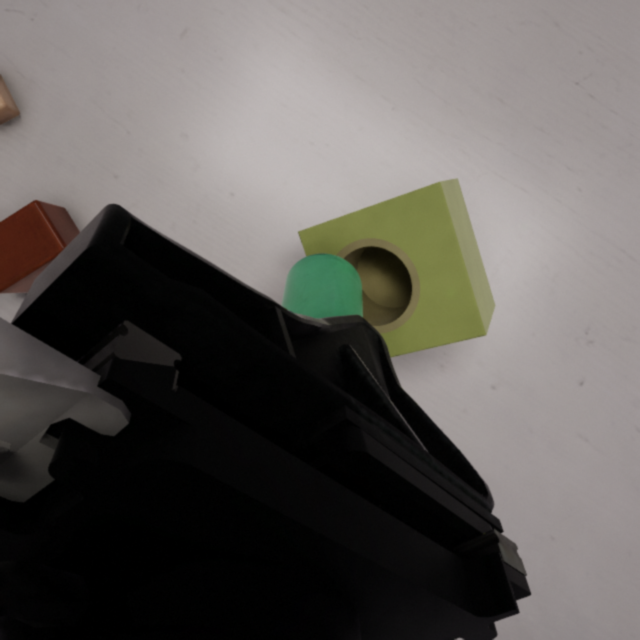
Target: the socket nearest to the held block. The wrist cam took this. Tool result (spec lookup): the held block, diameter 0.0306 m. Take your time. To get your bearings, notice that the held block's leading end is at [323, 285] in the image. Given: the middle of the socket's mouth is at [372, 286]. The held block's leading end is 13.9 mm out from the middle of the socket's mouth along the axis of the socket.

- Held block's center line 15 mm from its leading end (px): [322, 306]
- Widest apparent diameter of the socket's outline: 81 px
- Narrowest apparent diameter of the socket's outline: 76 px
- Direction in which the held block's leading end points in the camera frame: [0.04, -0.57, 0.82]
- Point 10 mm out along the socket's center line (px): [365, 291]
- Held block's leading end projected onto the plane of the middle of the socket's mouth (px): [335, 279]
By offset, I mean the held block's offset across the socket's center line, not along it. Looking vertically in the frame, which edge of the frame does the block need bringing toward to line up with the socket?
The bottom edge
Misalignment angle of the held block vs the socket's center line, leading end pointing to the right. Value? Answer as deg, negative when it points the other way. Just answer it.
-17
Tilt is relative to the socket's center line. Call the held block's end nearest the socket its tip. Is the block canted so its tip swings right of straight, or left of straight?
Left
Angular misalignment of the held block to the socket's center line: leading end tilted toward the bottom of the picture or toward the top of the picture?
Up
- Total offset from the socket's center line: 16.2 mm
